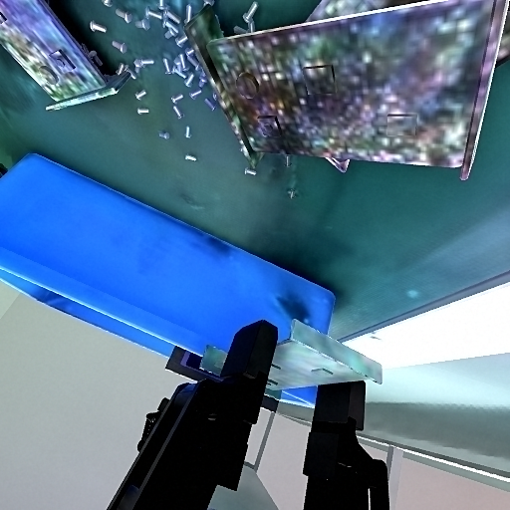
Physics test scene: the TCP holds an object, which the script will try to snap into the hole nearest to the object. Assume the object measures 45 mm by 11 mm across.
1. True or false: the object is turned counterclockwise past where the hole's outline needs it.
True

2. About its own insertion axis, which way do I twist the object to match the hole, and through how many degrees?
Clockwise, through 2 degrees.

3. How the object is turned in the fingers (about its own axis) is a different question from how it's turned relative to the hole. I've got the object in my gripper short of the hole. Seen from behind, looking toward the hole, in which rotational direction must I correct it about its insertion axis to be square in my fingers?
Clockwise

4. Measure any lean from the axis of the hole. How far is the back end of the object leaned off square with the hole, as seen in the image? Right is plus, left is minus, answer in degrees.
18°

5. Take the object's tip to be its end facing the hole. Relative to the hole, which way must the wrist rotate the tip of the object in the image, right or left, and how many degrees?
Right, 18 degrees

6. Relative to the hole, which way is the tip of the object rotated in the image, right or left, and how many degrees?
Left, 18 degrees

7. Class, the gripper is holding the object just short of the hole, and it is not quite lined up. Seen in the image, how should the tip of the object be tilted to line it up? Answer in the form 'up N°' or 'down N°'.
up 5°

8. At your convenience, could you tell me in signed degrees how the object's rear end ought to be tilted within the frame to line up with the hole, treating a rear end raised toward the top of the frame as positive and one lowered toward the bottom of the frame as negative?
-5°

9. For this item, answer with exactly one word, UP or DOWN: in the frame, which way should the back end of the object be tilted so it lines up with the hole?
DOWN

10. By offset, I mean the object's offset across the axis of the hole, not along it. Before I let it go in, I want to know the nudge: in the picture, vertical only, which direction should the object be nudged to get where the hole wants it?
Up

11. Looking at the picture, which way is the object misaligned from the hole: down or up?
Down

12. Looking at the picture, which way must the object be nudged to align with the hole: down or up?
Up

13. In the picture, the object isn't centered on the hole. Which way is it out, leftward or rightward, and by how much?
Rightward, 1.5 mm

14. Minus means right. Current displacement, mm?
-1.5 mm
